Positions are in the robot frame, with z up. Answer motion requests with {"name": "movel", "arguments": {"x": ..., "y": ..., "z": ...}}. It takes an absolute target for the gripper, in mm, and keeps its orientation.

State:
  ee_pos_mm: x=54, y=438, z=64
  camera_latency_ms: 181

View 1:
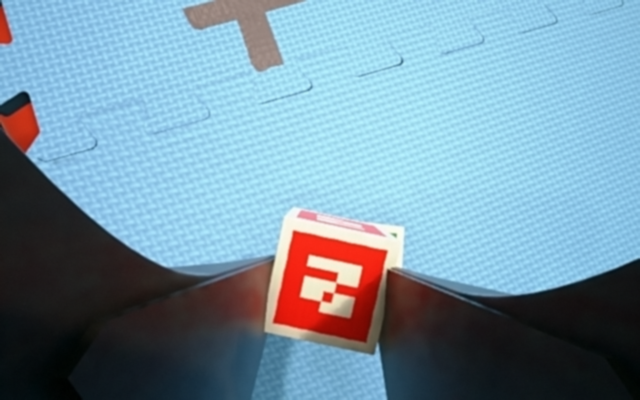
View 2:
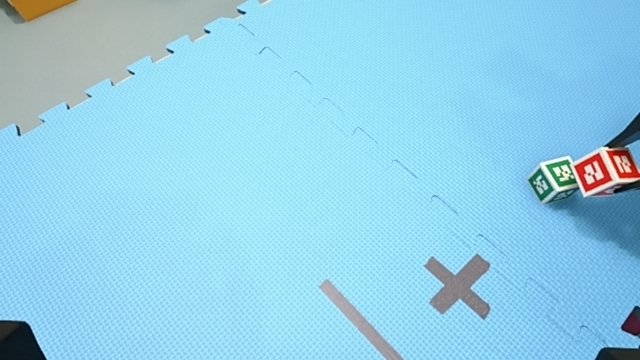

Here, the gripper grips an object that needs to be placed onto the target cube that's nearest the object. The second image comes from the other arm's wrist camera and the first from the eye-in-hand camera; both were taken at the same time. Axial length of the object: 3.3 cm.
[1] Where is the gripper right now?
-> x=54, y=438, z=64
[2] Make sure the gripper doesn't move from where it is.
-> {"name": "movel", "arguments": {"x": 54, "y": 438, "z": 64}}
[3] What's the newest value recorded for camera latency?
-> 181 ms
